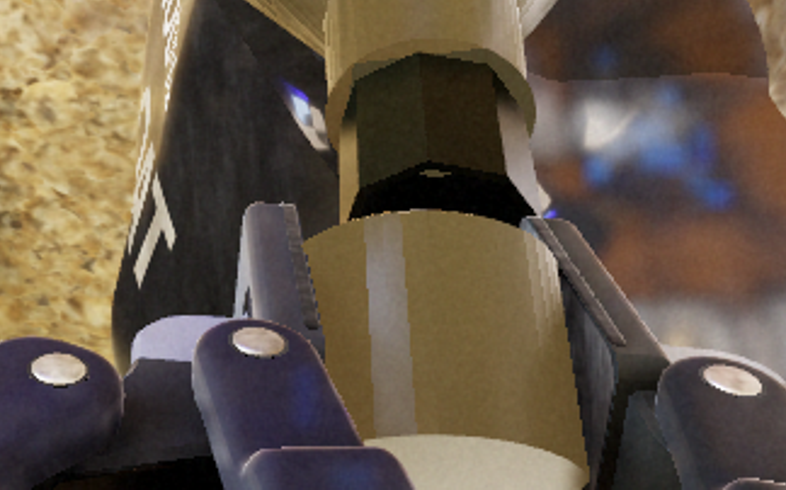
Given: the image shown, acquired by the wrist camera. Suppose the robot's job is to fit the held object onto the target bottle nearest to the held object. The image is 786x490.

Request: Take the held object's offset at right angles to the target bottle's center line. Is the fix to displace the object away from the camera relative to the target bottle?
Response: Yes

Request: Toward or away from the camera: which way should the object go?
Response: Away from the camera

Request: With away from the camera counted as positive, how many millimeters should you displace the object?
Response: 9.9 mm

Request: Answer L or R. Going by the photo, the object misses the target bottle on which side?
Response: L

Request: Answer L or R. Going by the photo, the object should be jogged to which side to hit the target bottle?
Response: R

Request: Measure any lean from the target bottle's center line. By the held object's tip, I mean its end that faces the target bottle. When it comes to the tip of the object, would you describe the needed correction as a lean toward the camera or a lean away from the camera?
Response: Away

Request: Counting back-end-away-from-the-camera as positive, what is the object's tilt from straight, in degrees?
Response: 14 degrees
